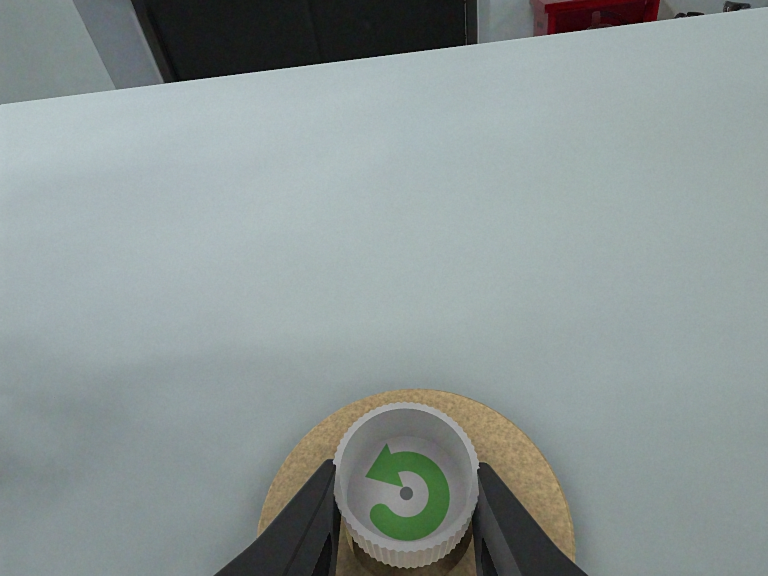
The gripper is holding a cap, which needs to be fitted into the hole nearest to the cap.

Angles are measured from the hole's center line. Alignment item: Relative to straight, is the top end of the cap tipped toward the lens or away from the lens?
The top end is tipped 9° toward the lens.
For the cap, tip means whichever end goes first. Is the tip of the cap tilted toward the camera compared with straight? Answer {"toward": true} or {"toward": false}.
{"toward": false}
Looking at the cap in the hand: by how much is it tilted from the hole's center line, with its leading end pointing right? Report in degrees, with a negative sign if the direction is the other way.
-3
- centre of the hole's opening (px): [408, 513]
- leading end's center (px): [406, 495]
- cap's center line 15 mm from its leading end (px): [405, 472]
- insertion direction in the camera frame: [0.13, 0.76, 0.63]
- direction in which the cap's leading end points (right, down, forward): [0.04, 0.67, 0.74]
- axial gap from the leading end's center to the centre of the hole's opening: 8.4 mm
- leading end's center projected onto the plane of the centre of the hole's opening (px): [409, 512]
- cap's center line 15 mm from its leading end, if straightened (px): [399, 463]
